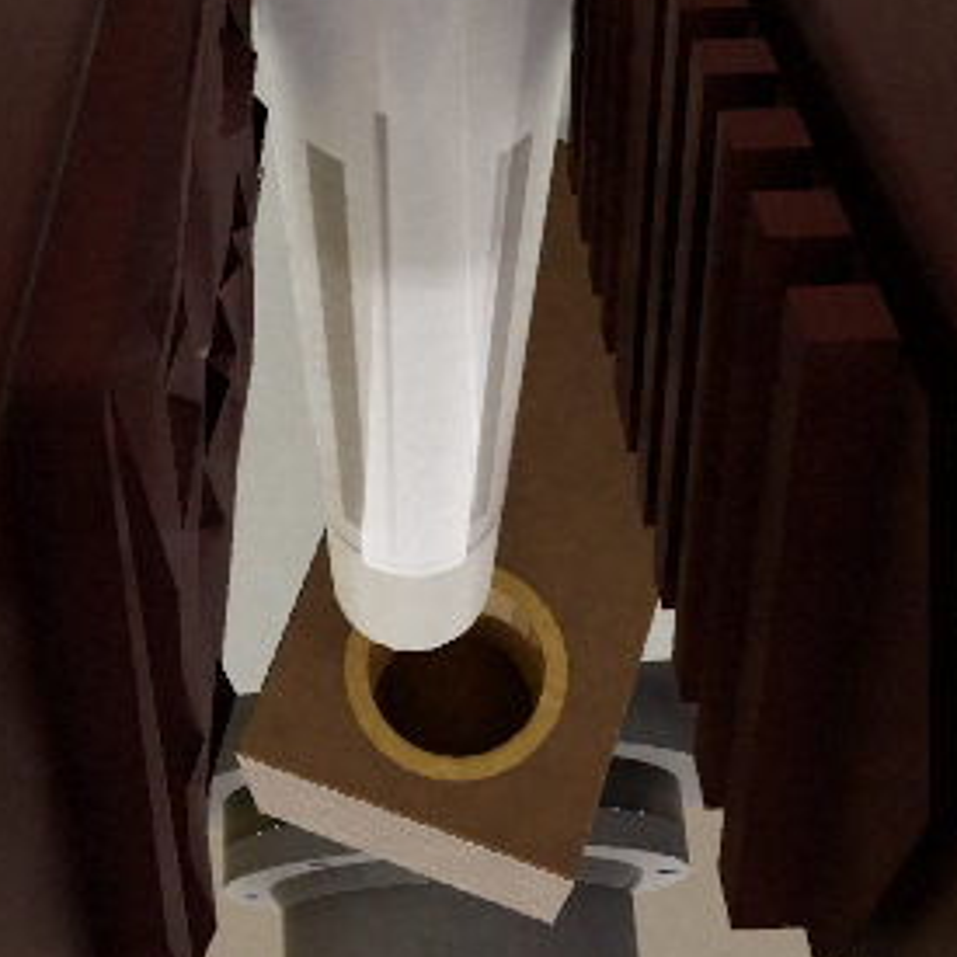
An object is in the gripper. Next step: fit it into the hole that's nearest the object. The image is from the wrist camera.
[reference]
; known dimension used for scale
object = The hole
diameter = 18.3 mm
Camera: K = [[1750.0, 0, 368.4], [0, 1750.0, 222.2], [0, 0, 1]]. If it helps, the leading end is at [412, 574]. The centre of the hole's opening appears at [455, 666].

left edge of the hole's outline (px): [366, 666]
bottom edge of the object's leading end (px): [412, 653]
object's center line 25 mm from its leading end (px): [412, 481]
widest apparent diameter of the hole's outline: 181 px
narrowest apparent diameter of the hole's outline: 176 px
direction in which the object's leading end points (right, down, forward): [0.02, 0.47, 0.88]
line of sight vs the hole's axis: 15°

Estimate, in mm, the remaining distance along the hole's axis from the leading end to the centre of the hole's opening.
Unclear from nearly end-on: probably 10 to 30 mm. A side view would settle it.
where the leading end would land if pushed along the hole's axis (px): [412, 641]

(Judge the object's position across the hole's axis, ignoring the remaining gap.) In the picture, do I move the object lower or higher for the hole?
Move it lower in the picture.

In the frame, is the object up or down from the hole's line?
It's up from the line in the frame.
